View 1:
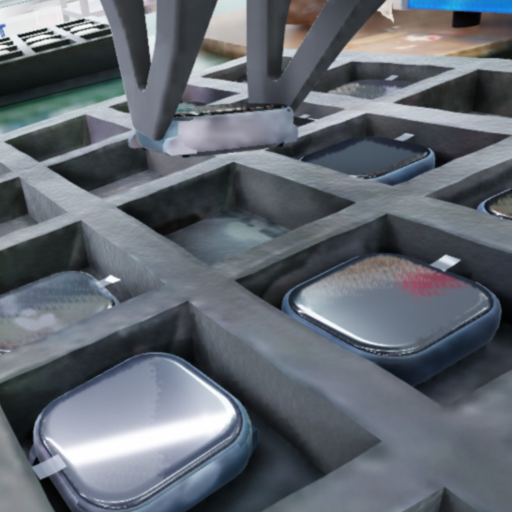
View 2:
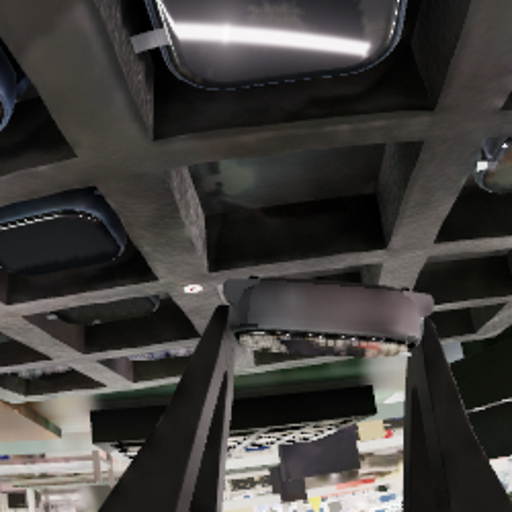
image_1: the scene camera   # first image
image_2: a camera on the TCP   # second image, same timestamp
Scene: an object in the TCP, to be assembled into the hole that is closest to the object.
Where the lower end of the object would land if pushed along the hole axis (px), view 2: (312, 213)
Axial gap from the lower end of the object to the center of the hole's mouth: 22.4 mm

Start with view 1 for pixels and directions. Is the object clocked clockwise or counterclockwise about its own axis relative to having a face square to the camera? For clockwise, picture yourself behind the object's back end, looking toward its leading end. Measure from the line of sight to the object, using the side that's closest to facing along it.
Counterclockwise
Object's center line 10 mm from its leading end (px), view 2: (323, 331)
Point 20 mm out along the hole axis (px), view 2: (306, 285)

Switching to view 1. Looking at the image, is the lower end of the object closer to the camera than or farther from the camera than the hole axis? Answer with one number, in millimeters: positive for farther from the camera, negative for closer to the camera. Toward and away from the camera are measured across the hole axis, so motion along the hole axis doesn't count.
-2.8

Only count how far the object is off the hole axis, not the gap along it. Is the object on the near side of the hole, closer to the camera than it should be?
Yes
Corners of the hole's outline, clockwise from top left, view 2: (160, 168), (425, 139), (387, 249), (206, 273)
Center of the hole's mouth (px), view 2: (296, 215)
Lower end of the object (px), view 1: (209, 150)

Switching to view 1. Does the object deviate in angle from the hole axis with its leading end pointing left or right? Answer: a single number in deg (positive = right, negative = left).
-4.9
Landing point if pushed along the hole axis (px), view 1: (214, 209)
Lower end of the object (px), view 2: (325, 291)
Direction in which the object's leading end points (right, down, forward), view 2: [0.05, -0.99, 0.16]

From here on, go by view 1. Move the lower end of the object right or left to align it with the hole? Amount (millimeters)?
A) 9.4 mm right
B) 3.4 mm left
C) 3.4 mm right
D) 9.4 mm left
C

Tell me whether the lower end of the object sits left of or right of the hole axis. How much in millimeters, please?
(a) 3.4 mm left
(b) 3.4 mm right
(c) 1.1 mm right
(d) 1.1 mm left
a

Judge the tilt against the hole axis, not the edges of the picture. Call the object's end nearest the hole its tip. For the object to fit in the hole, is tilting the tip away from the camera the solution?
Yes

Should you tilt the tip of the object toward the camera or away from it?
away
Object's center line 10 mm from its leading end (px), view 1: (210, 120)
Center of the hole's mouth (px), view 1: (224, 205)
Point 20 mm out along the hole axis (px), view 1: (220, 153)
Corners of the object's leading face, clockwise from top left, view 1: (136, 151), (229, 141), (291, 149), (185, 161)

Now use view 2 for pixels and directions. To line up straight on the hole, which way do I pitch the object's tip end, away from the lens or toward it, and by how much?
Away from the lens, 6.4°

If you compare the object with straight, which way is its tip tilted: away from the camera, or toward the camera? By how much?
Toward the camera, 6.4 degrees
